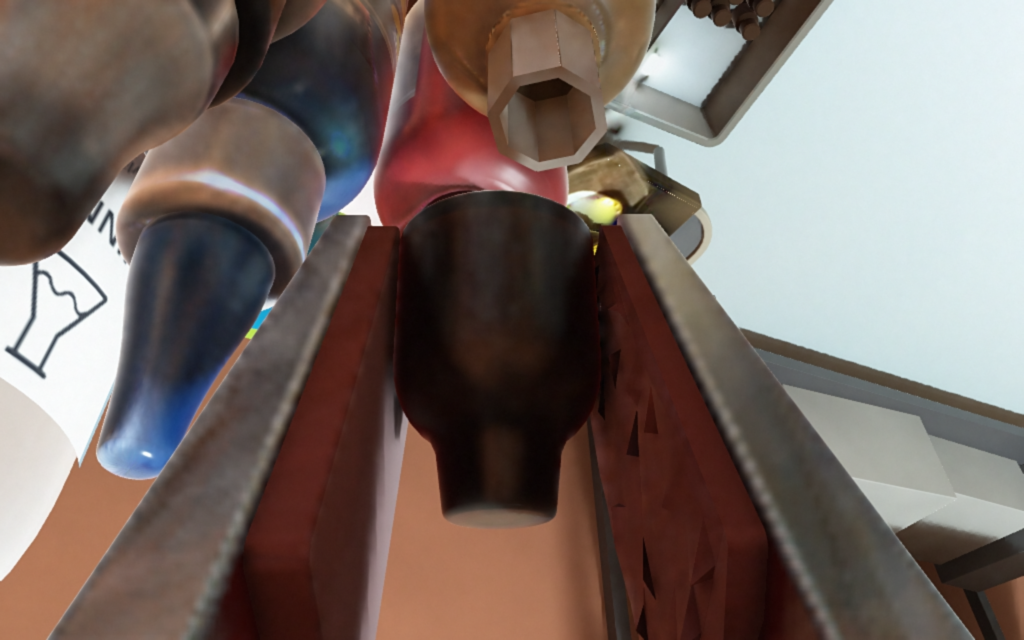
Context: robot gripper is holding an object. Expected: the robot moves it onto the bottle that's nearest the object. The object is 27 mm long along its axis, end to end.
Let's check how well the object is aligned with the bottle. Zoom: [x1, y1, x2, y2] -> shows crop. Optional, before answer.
[220, 10, 840, 630]
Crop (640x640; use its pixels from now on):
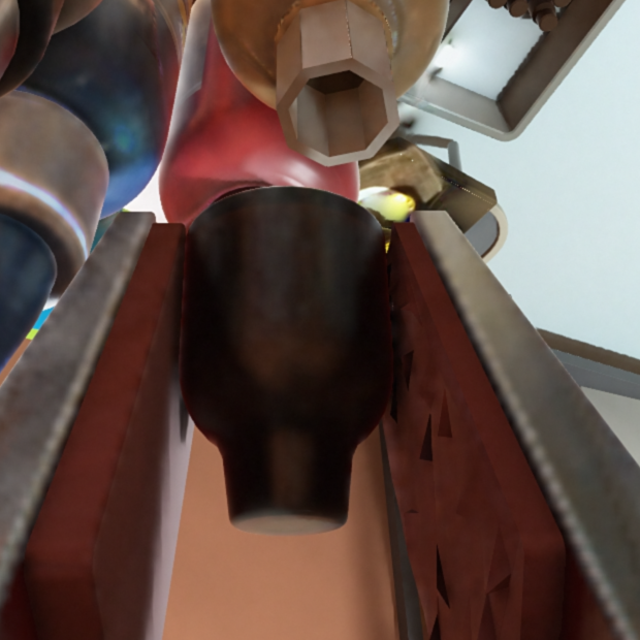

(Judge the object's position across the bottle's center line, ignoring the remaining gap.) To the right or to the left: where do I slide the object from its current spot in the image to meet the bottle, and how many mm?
To the right, 6.3 mm

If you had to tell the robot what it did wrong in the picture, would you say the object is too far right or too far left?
I'd say it's too far left.

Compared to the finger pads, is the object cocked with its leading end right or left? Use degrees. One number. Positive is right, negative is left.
+0.5

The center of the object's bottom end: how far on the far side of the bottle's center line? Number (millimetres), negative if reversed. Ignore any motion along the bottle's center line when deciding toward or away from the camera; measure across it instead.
-0.9

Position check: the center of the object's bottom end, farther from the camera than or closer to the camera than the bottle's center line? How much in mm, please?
0.9 mm closer

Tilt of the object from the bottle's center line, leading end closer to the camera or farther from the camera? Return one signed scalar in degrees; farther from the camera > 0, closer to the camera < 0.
-14.0
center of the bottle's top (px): (338, 115)
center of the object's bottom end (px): (285, 244)
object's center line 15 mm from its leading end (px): (286, 387)
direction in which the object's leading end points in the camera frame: [-0.01, -0.89, 0.45]
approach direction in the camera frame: [-0.01, -0.75, 0.66]
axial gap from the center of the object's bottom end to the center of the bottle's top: 22.8 mm
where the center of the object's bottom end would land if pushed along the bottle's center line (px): (285, 111)
